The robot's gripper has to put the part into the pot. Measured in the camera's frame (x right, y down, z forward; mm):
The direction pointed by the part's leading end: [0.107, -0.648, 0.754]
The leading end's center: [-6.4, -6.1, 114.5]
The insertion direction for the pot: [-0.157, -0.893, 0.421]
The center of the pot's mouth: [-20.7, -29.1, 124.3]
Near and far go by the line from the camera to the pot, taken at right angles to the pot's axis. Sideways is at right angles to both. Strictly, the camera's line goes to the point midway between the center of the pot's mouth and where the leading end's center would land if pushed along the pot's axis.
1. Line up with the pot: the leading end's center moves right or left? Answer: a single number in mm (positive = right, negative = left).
-10
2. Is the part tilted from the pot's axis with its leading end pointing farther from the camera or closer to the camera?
farther
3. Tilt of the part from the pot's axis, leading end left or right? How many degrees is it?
15° right
